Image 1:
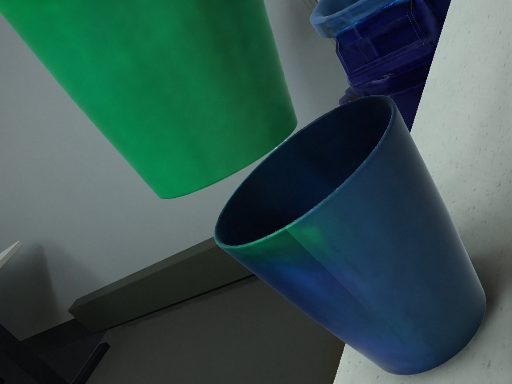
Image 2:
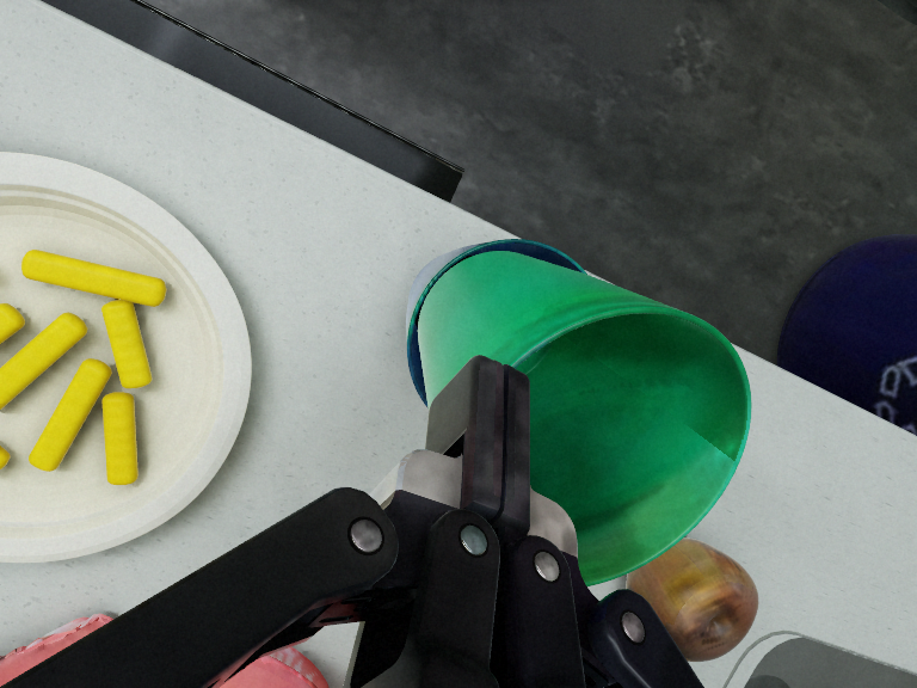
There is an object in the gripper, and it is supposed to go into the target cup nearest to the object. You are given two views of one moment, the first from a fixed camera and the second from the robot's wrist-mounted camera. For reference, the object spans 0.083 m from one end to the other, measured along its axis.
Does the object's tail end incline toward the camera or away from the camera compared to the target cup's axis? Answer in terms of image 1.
Away

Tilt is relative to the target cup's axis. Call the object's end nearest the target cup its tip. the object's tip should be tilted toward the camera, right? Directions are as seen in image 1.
no

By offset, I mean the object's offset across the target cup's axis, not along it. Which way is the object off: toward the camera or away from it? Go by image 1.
Toward the camera, 10.8 mm.

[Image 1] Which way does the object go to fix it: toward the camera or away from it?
Away from the camera, 10.8 mm.

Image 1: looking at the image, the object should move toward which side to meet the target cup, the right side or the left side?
the right side
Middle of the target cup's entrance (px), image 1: (298, 167)
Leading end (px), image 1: (227, 157)
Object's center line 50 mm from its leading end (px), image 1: (149, 15)
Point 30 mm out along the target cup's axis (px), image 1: (245, 102)
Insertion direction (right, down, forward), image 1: [0.62, 0.72, 0.30]
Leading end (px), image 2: (490, 323)
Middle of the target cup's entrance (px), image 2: (510, 344)
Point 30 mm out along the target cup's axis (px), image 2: (537, 365)
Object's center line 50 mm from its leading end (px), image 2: (551, 394)
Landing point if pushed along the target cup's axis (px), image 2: (474, 310)
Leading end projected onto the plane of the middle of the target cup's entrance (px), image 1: (268, 205)
